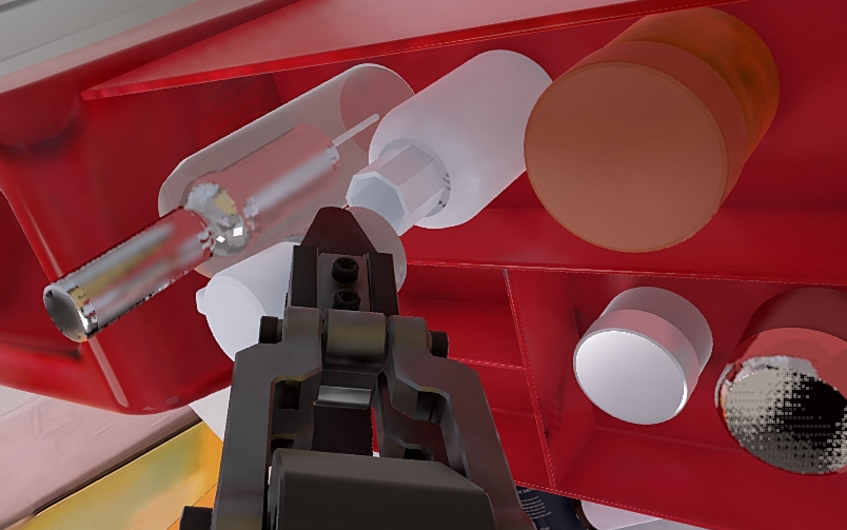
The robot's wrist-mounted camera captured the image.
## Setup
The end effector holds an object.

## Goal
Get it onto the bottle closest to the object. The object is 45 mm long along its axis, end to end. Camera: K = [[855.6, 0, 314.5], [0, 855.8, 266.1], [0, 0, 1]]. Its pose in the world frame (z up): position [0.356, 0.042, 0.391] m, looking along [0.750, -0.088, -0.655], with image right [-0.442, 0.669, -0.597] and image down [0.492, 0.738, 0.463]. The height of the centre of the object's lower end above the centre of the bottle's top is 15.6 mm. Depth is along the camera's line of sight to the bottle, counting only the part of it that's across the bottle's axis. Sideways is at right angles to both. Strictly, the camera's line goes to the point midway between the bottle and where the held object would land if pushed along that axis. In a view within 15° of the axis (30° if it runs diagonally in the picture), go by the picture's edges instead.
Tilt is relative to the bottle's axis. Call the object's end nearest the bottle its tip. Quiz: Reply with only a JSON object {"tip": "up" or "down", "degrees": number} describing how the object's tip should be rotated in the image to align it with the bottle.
{"tip": "up", "degrees": 8}
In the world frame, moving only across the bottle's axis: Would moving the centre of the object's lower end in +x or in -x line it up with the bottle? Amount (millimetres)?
1.9 mm +x
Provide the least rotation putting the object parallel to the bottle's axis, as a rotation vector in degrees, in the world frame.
[-8, -1, 0]
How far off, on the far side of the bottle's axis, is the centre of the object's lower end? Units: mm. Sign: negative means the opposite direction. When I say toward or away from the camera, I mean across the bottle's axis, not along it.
-2.8
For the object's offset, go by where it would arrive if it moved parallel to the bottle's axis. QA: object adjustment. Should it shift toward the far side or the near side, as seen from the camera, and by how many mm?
Far side, 2.8 mm
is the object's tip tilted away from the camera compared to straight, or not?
no
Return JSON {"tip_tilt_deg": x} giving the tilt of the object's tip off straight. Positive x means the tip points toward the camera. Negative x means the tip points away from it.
{"tip_tilt_deg": 2}
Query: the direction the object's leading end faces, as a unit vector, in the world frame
[-0.01, 0.13, -0.99]
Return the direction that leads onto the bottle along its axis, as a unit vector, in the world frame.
[0.00, 0.00, -1.00]
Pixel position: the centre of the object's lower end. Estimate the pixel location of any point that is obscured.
[369, 252]
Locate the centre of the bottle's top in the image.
[376, 205]
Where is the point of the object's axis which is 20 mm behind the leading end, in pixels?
[314, 282]
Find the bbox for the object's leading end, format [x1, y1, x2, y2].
[332, 204, 408, 297]
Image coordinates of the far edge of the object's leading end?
[343, 271]
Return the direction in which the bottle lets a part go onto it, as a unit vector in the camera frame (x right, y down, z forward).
[0.60, -0.46, 0.66]
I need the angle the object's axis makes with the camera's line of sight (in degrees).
47
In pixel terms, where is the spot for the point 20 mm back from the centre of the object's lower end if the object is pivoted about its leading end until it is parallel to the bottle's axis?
[322, 290]
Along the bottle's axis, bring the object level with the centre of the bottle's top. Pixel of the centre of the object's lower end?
[402, 225]
